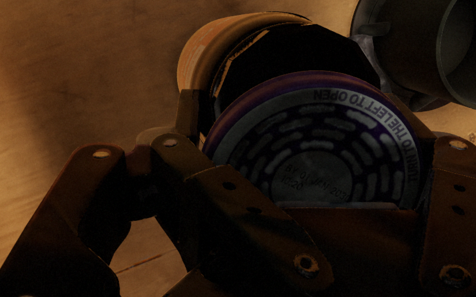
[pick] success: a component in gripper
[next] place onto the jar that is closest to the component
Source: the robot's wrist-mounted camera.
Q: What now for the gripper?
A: Tilt the component's tail end 7° right and 8° up in the image, pivoting on its leading end. Shift the component 0.38 cm right and 1.60 cm up in the image. Then push it straight on.
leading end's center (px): x=305, y=174
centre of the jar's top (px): x=301, y=113
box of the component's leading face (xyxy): [198, 70, 413, 261]
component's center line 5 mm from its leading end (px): x=309, y=182
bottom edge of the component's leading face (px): x=297, y=262
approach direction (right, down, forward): [-0.15, -0.21, 0.97]
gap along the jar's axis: 1.62 cm
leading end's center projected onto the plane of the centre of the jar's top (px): x=289, y=158
